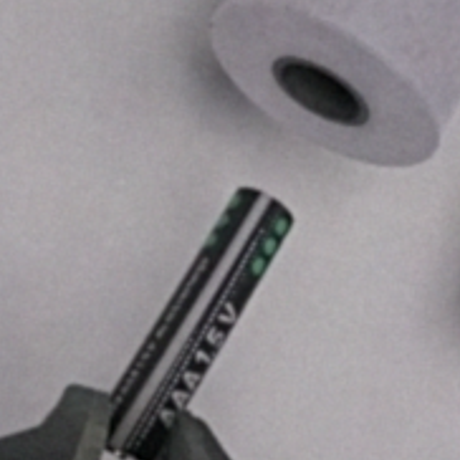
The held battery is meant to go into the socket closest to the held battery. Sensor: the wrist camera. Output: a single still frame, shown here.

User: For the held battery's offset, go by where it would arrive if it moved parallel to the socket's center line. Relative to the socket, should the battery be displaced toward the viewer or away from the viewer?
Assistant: Toward the viewer
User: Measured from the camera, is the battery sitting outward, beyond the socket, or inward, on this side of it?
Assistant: Outward
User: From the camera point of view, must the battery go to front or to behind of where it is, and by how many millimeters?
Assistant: To front, 5 mm
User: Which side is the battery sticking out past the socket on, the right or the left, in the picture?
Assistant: right
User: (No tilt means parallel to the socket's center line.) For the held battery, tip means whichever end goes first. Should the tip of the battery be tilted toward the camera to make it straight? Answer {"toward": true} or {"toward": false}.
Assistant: {"toward": true}
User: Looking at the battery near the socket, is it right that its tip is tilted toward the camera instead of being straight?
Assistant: No
